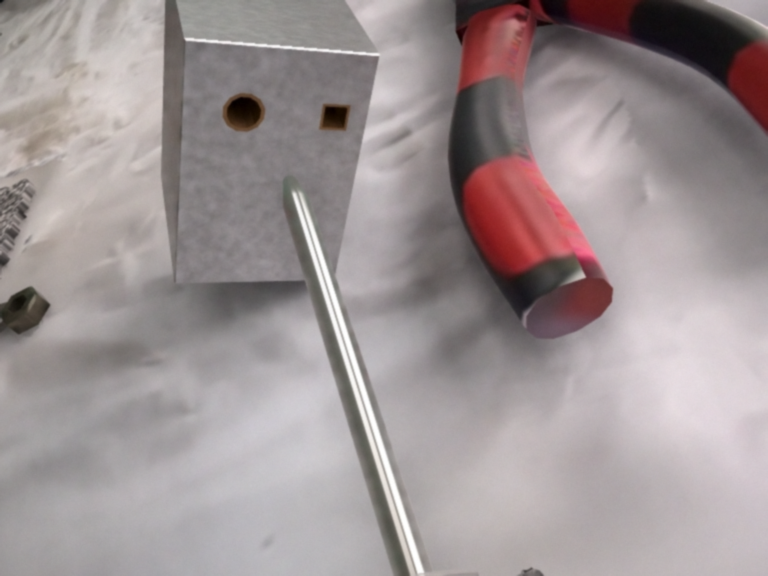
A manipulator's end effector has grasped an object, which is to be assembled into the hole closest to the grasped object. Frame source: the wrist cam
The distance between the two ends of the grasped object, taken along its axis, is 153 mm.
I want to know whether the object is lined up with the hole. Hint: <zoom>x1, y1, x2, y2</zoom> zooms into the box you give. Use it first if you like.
<zoom>150, 70, 390, 310</zoom>
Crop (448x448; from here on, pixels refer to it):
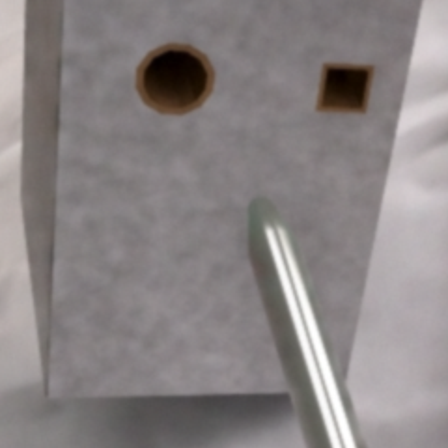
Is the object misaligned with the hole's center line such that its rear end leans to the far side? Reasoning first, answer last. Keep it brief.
Leading end at (259, 205)
20 mm back along its center line: (307, 356)
If it were straight, that would be at (302, 328)
The difference has a component of 29.9 px to the far side
At about 8.75 px/mm, that's 29.9 / 8.75 = 3.4 mm
Its rear end leans asin(3.4 / 20) = 10° that way, so its leading end points to the near side
Final answer: Yes
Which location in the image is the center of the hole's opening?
(175, 79)
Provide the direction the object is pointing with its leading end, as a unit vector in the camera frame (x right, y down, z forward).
[-0.28, -0.75, 0.59]
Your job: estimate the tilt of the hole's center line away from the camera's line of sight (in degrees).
29 deg
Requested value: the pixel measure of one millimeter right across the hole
9.0
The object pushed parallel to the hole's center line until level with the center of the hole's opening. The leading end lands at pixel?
(212, 68)
